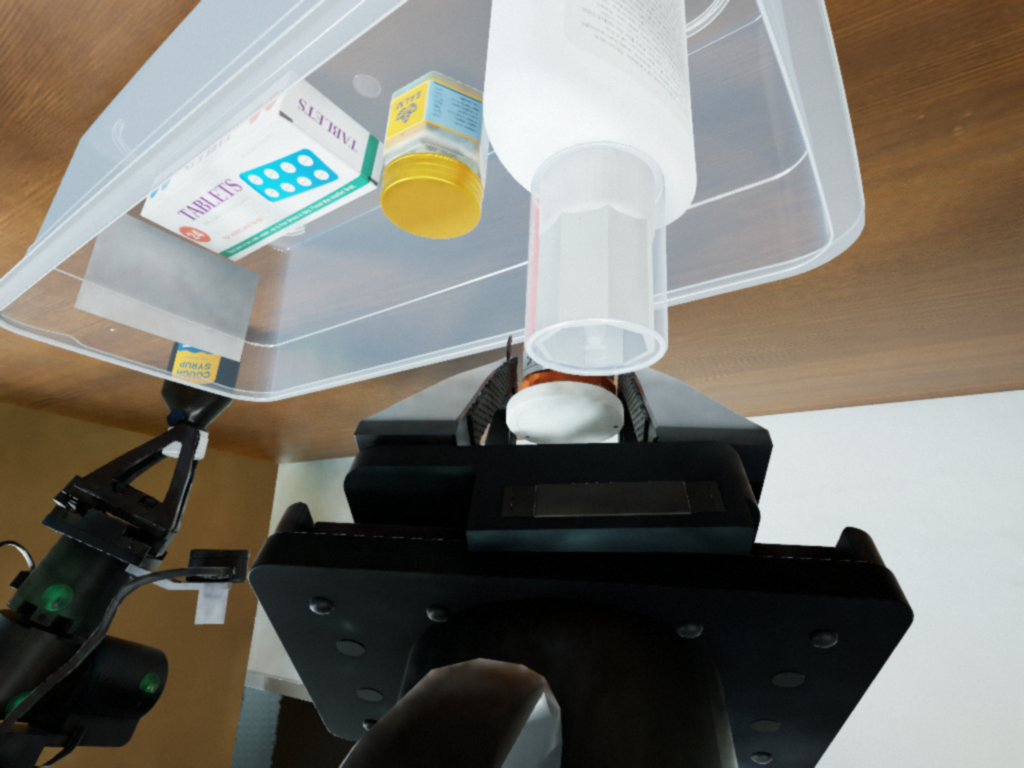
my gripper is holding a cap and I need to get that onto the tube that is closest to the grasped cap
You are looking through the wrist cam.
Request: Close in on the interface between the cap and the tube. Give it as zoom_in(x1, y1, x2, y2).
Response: zoom_in(470, 290, 660, 480)
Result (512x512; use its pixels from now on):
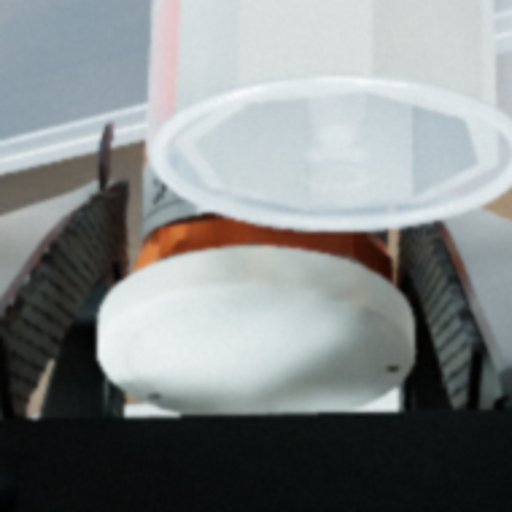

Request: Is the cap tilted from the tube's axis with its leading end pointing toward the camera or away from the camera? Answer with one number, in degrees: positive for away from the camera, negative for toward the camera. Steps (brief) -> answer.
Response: Leading end at (254, 321)
10 mm back along its center line: (254, 405)
If it were straight, that would be at (252, 411)
The difference has a component of 4.0 px toward the camera
At about 2.23 px/mm, that's 4.0 / 2.23 = 1.8 mm
Its rear end leans asin(1.8 / 10) = 10° that way, so its leading end points away from the camera
=> 10

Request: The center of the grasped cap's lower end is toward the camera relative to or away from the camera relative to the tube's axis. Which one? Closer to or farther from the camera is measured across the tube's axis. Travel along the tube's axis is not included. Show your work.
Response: Leading end at (254, 321), tube at (261, 286)
Gap along the axis ≈ 4.8 mm
Pushed straight on, it lands at (255, 280)
Its miss has a component of 6.3 px toward the camera
Scale that way ≈ 2.84 px/mm
Offset = 6.3 / 2.84 = 2.2 mm
=> Toward

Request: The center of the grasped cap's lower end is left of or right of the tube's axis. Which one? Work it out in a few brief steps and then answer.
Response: Leading end at (254, 321), tube at (261, 286)
Gap along the axis ≈ 4.8 mm
Pushed straight on, it lands at (255, 280)
Its miss has a component of 6.0 px left
Scale that way ≈ 9.06 px/mm
Offset = 6.0 / 9.06 = 0.7 mm
=> Left

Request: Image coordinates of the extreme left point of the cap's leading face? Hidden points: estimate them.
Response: (99, 319)

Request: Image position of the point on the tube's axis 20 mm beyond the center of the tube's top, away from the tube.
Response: (257, 463)

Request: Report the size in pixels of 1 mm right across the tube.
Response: 9.0

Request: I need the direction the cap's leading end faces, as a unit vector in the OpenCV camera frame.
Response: [0.05, -0.87, 0.49]

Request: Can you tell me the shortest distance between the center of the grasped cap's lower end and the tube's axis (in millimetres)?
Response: 2.3
